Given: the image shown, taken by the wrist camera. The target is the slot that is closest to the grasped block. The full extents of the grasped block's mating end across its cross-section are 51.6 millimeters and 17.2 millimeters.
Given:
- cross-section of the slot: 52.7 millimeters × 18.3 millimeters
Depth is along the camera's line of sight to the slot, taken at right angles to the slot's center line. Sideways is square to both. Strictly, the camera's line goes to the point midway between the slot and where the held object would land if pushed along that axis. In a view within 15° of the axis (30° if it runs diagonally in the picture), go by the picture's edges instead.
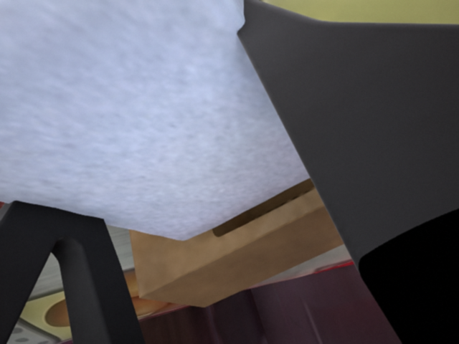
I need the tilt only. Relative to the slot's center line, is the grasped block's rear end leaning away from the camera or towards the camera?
Towards
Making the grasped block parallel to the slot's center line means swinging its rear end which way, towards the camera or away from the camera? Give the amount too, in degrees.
Away, 9 deg
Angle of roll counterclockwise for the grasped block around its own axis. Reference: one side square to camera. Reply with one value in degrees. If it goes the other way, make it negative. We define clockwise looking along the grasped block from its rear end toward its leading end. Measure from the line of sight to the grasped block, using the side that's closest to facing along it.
-35
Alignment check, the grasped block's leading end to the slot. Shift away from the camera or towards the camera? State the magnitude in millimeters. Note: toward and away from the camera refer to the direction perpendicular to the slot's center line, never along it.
Away, 4 mm
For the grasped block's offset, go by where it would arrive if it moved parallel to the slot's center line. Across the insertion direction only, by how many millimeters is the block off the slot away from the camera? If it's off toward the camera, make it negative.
-4 mm
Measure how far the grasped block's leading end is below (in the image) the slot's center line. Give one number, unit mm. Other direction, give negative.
4
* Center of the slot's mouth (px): (275, 178)
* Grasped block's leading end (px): (251, 179)
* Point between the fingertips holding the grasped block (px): (151, 111)
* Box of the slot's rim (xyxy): [202, 112, 366, 240]
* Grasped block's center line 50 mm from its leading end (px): (142, 113)
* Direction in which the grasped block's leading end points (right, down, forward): [0.43, 0.24, 0.87]
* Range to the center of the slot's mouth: 13.5 cm
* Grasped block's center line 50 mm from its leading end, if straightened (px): (119, 94)
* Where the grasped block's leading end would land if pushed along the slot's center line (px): (277, 195)
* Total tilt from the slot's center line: 9 deg
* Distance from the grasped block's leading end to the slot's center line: 6 mm
